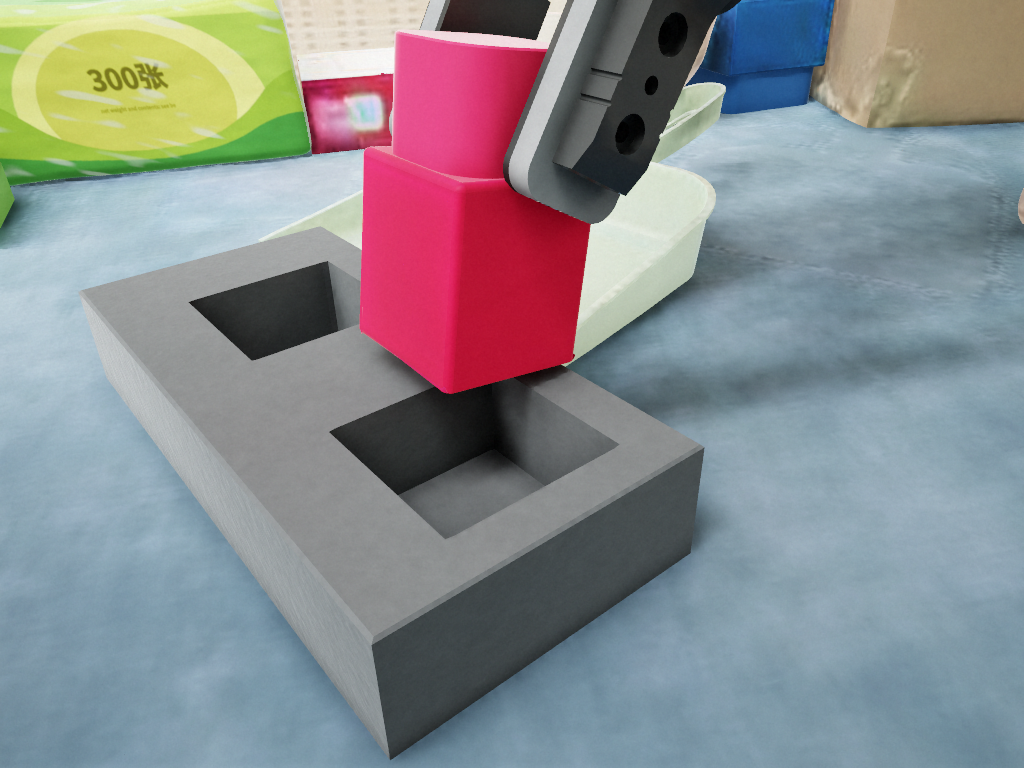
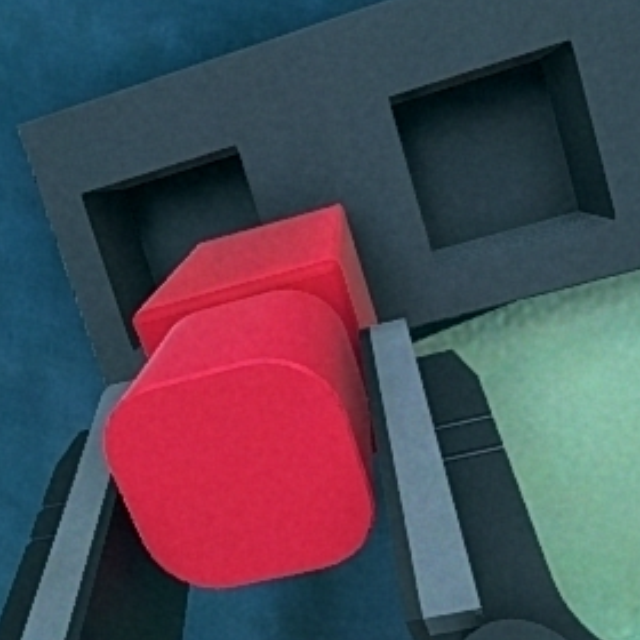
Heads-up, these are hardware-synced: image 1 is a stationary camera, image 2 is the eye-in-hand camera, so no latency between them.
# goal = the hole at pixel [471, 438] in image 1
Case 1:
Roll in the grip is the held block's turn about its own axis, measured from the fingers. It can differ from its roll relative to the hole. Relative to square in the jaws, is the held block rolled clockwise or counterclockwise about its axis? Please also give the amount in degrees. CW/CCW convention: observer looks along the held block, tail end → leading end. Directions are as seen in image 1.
Counterclockwise, 1.4 deg

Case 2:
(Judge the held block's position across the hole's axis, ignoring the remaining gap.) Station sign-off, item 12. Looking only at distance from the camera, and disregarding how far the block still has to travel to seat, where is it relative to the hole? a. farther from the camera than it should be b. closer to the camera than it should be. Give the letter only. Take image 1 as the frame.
a

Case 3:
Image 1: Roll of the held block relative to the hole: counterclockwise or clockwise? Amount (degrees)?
Clockwise, 0.4 deg

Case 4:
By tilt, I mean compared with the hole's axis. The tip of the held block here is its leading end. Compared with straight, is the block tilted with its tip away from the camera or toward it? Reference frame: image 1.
It's tilted with its tip toward the camera.

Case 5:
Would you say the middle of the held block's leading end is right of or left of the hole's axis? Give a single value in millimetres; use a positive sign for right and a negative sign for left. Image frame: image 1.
0

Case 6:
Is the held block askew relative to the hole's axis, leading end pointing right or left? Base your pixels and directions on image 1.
Left

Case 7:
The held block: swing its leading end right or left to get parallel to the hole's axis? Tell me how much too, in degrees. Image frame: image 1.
Right, 6.7 deg

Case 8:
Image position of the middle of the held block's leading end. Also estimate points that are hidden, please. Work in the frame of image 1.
(466, 347)

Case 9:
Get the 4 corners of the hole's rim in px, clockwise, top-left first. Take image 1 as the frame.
(328, 431), (490, 363), (620, 444), (446, 540)

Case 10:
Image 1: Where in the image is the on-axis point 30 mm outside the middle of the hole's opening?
(463, 284)

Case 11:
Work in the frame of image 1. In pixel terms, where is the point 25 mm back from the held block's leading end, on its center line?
(475, 226)

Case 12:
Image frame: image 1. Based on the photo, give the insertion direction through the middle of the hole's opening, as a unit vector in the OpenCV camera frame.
[0.02, 0.85, 0.53]

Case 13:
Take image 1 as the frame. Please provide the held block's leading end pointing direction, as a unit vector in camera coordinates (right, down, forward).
[-0.09, 0.89, 0.44]

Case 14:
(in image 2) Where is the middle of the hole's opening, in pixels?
(183, 251)

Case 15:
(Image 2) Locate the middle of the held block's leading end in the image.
(291, 293)

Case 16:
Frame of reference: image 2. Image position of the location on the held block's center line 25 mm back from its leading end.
(276, 347)

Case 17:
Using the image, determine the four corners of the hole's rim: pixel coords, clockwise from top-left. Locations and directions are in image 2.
(80, 193), (236, 144), (287, 309), (132, 351)

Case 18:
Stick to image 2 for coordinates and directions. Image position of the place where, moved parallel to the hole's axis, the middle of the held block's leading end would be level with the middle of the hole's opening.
(294, 288)

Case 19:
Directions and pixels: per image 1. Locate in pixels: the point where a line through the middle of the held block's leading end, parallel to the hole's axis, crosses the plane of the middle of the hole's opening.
(467, 364)
